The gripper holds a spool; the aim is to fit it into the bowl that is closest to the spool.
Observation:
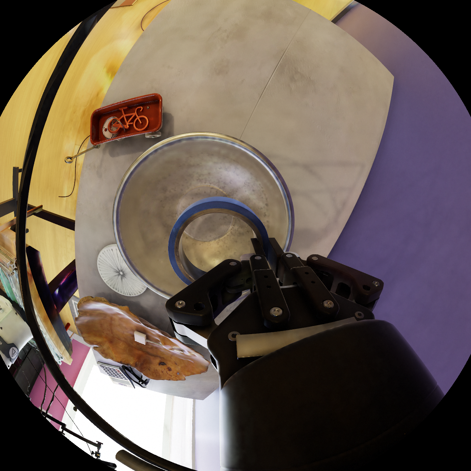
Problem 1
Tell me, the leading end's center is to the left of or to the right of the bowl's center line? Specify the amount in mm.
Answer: 19.0 mm right
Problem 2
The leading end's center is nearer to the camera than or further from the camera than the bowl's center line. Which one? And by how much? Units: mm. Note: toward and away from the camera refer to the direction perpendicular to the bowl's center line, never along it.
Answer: 7.6 mm further
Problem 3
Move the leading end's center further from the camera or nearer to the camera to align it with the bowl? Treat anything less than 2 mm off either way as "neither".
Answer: Nearer
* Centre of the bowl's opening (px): [200, 233]
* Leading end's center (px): [218, 242]
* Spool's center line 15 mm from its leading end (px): [218, 249]
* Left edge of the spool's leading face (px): [172, 238]
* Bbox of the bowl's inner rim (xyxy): [116, 137, 290, 303]
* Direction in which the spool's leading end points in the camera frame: [-0.10, -0.37, 0.93]
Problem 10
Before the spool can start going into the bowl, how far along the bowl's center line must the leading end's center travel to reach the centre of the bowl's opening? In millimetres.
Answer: Hard to tell from this far: about 0 to 16 mm. A closer look would help.
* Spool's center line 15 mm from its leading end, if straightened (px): [218, 249]
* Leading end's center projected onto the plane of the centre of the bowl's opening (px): [218, 242]
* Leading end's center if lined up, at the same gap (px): [199, 234]
